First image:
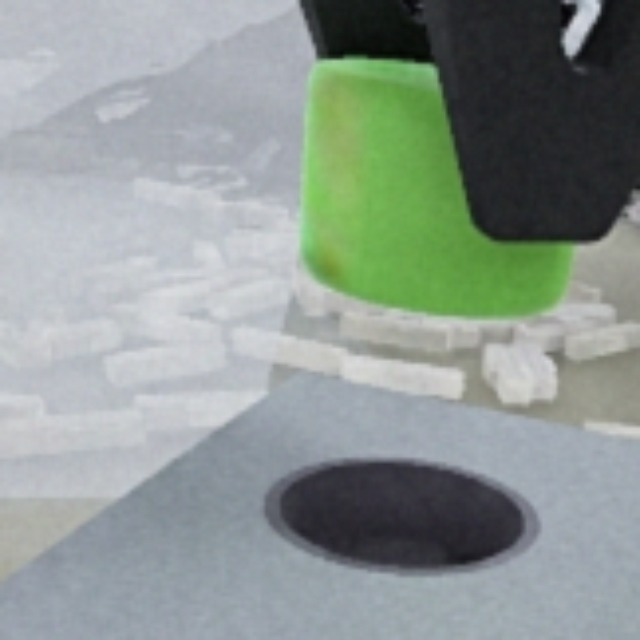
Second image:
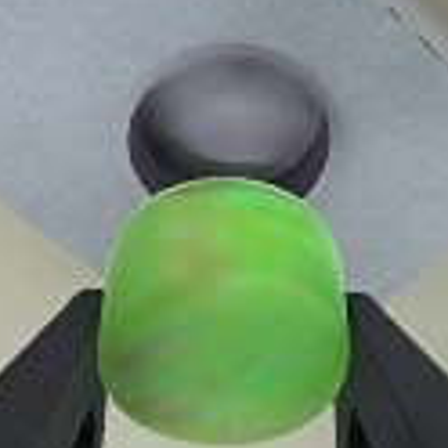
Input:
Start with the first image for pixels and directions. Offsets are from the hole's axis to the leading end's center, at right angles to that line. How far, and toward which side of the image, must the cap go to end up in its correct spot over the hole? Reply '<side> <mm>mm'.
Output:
left 2.1mm

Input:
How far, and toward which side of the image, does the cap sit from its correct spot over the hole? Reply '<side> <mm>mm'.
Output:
right 2.1mm

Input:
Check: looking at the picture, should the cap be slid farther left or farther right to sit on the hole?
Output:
Farther left
